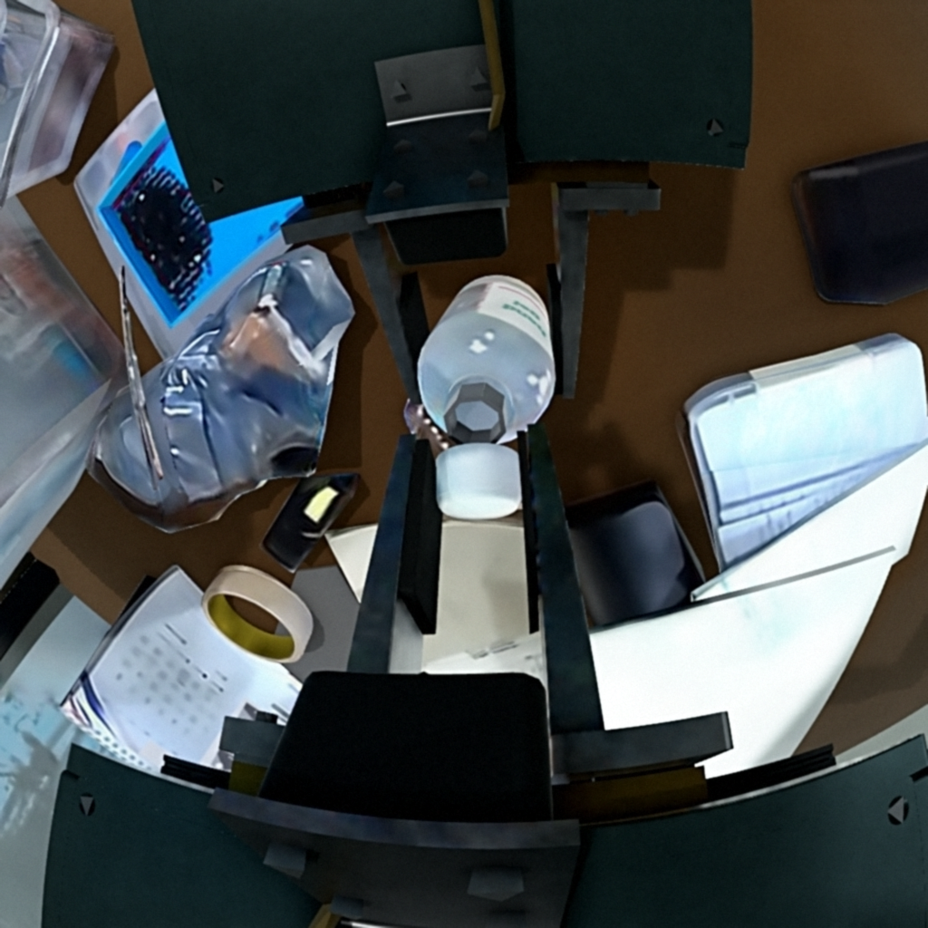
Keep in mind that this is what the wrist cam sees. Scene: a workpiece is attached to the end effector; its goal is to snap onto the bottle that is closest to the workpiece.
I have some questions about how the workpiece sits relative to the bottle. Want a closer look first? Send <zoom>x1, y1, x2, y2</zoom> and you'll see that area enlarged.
<zoom>360, 340, 550, 530</zoom>
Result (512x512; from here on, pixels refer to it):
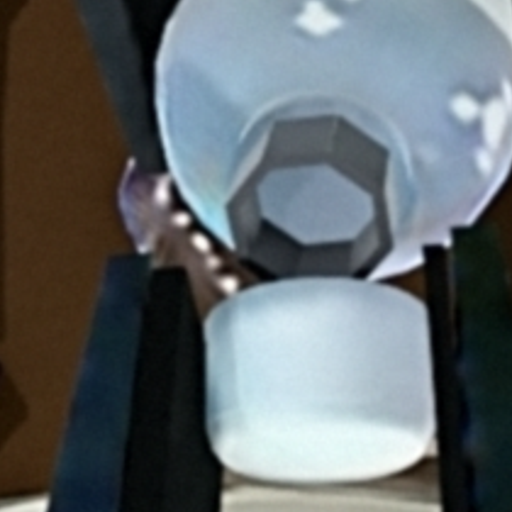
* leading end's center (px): (318,327)
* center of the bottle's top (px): (309,228)
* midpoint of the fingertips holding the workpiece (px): (314,335)
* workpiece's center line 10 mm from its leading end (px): (320,424)
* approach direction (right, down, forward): [0.12, -0.54, 0.83]
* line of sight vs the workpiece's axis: 66°
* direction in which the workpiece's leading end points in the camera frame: [-0.01, -0.92, 0.40]
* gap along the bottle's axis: 0.0069 m
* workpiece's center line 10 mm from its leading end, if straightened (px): (307,386)

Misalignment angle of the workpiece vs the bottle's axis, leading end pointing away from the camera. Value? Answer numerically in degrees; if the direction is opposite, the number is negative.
-33

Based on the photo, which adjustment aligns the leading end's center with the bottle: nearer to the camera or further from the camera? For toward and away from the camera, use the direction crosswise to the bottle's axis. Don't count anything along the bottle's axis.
nearer

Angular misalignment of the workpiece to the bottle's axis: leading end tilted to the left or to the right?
left

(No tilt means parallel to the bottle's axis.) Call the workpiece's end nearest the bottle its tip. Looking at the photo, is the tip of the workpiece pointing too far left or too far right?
It's pointing too far left.

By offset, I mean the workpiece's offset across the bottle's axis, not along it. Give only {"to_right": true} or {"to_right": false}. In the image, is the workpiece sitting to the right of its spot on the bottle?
{"to_right": true}
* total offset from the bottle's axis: 0.0073 m
